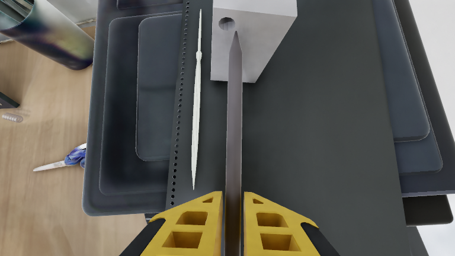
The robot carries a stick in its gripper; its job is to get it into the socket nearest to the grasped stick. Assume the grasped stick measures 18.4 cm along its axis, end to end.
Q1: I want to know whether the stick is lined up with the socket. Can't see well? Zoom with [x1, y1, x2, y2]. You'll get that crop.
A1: [170, 0, 270, 100]
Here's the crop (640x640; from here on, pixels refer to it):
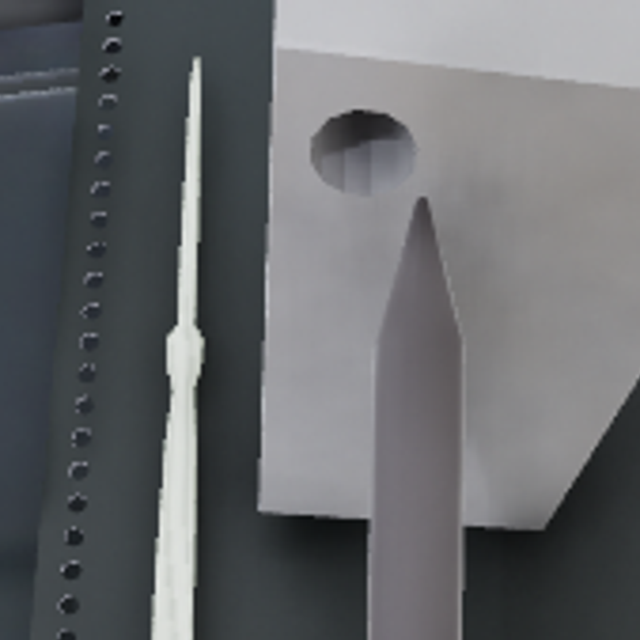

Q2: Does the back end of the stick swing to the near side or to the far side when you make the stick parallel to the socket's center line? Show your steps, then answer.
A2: If it were straight, the stick would be seen about 49° from end-on
It's seen about 54° from end-on
Its back end leans 54 - 49 = 5° to the far side, so its leading end points to the near side
Final answer: Near side

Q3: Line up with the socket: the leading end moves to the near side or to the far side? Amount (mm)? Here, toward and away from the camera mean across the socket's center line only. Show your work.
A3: Leading end at [421, 197], socket at [363, 155]
Gap along the axis ≈ 2.1 mm
Pushed straight in, it lands at [421, 177]
Its miss has a component of 22.2 px to the far side
Scale that way ≈ 8.58 px/mm
Offset = 22.2 / 8.58 = 2.6 mm
Final answer: Near side, 2.6 mm

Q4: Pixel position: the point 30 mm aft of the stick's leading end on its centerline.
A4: [416, 510]

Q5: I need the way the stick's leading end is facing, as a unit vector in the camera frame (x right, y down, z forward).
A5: [0.02, -0.99, 0.10]

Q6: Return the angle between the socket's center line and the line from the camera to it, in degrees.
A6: 48°
